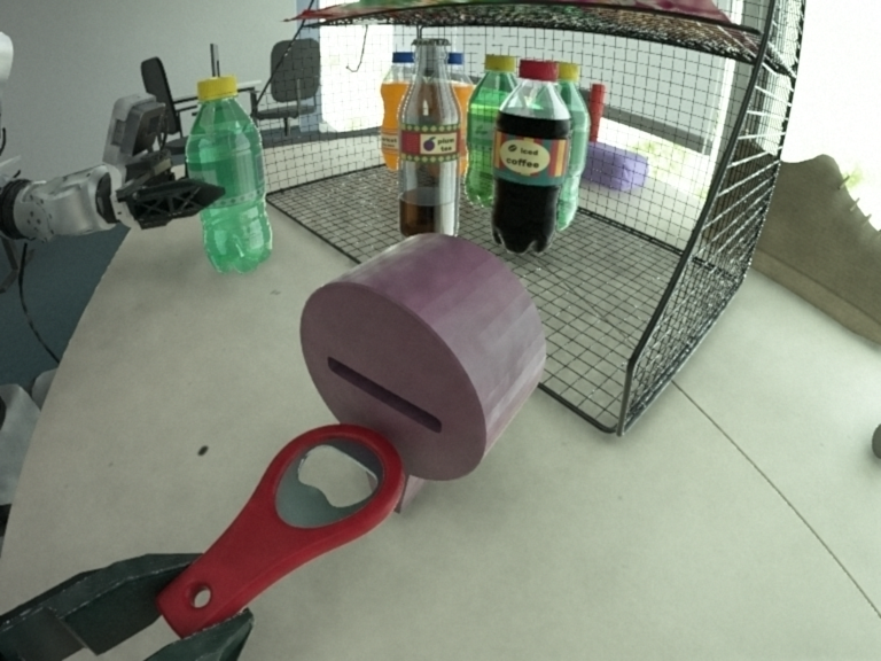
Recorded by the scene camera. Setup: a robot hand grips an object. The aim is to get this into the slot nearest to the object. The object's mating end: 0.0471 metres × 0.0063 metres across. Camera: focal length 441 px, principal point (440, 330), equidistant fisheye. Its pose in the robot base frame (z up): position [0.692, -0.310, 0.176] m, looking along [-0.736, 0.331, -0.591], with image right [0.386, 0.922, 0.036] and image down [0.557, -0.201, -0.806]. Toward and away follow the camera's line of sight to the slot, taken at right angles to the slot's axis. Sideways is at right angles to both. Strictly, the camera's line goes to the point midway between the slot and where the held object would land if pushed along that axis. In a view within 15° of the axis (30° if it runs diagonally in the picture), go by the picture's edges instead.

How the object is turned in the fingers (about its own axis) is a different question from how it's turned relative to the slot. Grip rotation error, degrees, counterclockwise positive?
+6°
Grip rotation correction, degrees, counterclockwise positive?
-6°
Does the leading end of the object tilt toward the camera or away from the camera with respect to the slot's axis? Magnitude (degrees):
Toward, 2°
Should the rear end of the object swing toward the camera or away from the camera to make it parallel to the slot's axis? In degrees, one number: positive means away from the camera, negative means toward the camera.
-2
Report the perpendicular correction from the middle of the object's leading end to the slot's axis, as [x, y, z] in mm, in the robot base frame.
[1.2, 0.8, 21.6]
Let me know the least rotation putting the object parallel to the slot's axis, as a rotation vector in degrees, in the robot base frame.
[-1, -1, 1]
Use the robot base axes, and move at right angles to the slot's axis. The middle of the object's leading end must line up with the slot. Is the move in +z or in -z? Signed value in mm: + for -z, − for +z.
-22
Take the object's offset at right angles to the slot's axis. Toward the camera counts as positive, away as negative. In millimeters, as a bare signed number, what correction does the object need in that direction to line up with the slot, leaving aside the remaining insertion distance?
19
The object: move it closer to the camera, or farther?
Closer
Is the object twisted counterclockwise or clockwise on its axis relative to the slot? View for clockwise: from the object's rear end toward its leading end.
Counterclockwise
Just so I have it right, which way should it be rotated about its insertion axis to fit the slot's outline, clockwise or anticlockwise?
Clockwise
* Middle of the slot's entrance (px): (380, 393)
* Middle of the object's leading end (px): (379, 435)
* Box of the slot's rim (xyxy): [328, 356, 441, 432]
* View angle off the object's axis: 64°
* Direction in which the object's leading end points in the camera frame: [0.57, -0.49, 0.66]
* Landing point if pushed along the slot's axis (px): (380, 433)
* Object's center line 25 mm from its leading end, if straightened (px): (331, 480)
